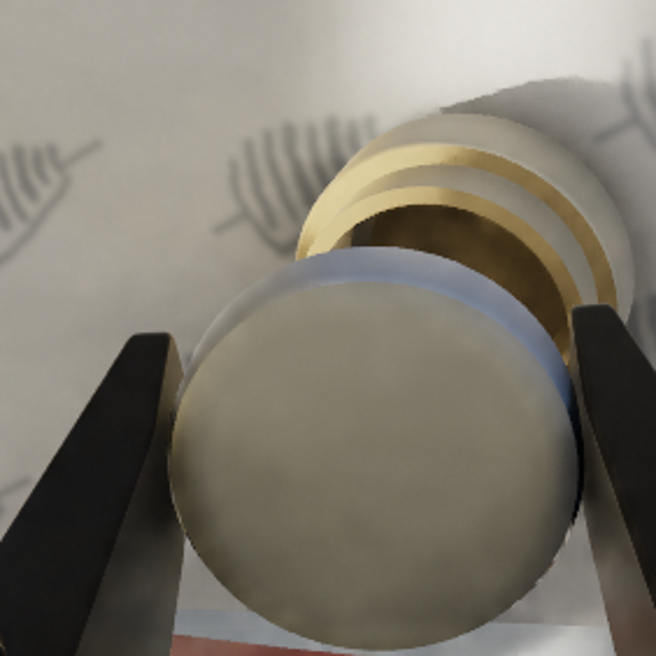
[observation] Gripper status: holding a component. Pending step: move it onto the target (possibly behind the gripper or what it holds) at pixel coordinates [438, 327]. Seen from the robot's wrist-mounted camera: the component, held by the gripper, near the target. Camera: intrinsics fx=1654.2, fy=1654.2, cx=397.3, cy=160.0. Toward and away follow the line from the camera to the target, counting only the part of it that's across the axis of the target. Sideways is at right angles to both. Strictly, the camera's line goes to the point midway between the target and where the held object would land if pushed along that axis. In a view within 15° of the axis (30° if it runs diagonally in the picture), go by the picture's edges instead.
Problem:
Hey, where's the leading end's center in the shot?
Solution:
(378, 434)

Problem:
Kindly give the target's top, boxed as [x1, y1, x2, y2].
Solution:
[294, 186, 587, 460]

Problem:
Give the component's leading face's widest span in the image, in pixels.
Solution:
403 px

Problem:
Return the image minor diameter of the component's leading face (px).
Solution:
364 px

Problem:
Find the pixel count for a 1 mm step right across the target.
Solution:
9.0

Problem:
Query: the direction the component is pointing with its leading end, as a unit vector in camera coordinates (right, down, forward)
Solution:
[0.05, -0.29, 0.96]

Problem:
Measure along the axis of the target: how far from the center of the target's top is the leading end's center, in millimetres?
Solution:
25 mm

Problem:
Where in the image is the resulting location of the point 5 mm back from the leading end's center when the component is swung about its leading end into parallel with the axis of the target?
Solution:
(363, 460)

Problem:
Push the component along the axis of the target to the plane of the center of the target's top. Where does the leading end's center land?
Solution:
(440, 324)

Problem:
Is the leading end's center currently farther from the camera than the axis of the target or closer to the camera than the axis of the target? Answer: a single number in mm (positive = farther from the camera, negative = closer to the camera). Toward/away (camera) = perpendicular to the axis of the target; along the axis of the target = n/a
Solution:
-1

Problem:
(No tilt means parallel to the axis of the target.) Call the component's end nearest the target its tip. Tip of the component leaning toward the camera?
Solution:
No

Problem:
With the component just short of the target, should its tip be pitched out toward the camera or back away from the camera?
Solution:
Out toward the camera

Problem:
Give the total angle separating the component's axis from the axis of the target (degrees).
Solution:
14 degrees
